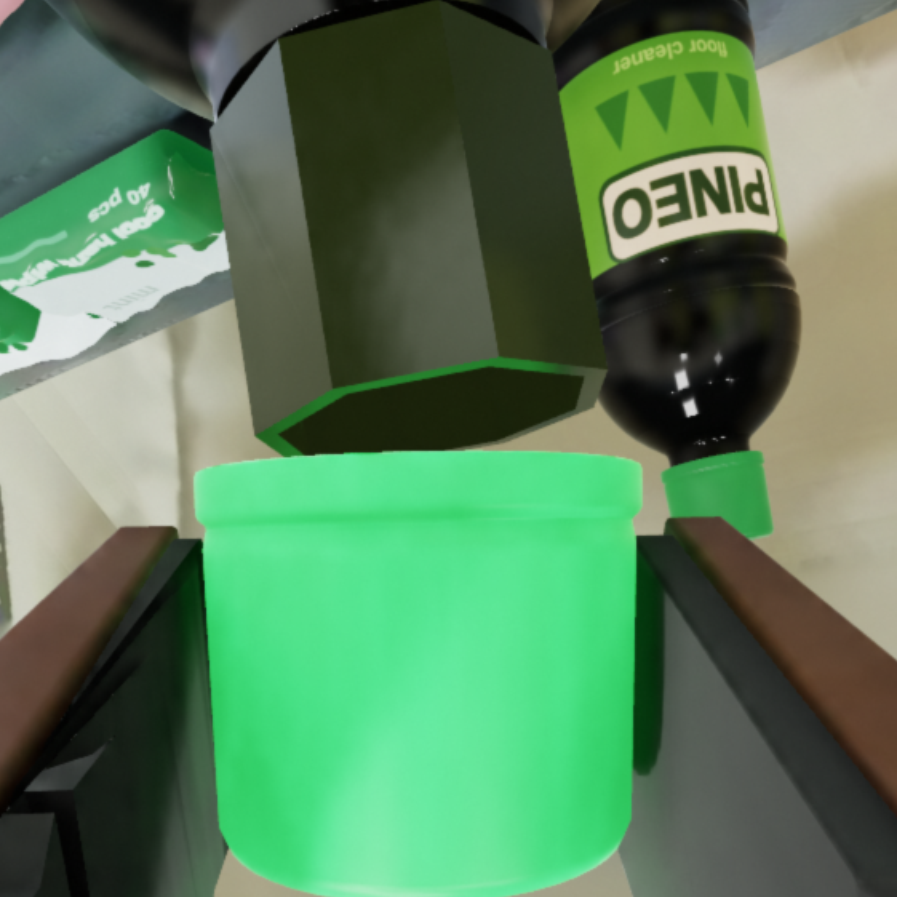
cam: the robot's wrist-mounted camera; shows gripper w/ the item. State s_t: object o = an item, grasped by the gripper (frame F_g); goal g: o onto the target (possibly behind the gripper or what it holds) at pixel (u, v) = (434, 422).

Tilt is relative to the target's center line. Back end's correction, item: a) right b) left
a
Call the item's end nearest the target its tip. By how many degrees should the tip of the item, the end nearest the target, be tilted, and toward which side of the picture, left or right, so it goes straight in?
8° to the left
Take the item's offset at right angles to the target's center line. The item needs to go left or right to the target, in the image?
Right
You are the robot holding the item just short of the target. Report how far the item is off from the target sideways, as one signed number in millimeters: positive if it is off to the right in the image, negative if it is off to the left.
-1.7 mm
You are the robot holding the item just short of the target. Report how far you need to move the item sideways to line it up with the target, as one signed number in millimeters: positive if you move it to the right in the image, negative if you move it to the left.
+1.7 mm
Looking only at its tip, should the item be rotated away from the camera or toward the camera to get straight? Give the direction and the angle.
Away from the camera, 6°
